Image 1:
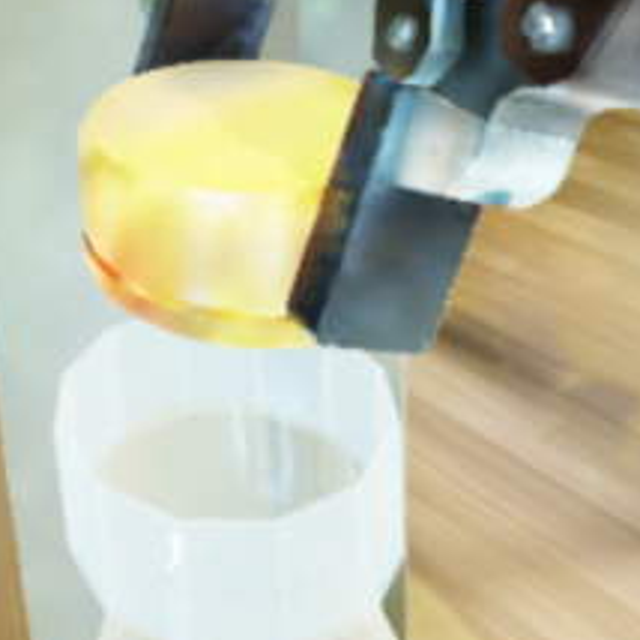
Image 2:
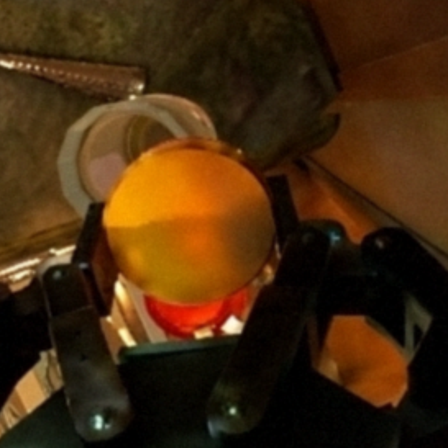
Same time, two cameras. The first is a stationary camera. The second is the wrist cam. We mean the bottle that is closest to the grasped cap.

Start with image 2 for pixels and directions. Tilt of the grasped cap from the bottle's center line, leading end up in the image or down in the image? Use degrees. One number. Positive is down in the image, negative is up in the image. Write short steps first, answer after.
Leading end at (192, 212)
20 mm back along its center line: (188, 226)
If it were straight, that would be at (188, 224)
The difference has a component of 2.3 px down in the image
At about 3.16 px/mm, that's 2.3 / 3.16 = 0.7 mm
Its back end leans asin(0.7 / 20) = 2° that way, so its leading end points up in the image
Answer: -2

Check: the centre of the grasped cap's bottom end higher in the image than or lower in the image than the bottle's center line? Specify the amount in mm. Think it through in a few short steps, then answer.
Leading end at (192, 212), bottle at (123, 168)
Gap along the axis ≈ 6.1 mm
Pushed straight on, it lands at (193, 209)
Its miss has a component of 39.9 px down in the image
Scale that way ≈ 2.81 px/mm
Offset = 39.9 / 2.81 = 14.2 mm
Answer: lower, 14.2 mm

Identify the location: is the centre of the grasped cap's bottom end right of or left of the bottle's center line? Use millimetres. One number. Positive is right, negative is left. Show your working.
Leading end at (192, 212), bottle at (123, 168)
Gap along the axis ≈ 6.1 mm
Pushed straight on, it lands at (193, 209)
Its miss has a component of 70.7 px right
Scale that way ≈ 2.88 px/mm
Offset = 70.7 / 2.88 = 24.5 mm
Answer: 24.5
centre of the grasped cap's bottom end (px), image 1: (246, 252)
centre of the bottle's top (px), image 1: (220, 398)
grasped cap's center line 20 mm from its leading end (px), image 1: (243, 139)
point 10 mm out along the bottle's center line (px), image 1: (216, 336)
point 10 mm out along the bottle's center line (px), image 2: (117, 171)
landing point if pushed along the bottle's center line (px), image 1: (248, 284)
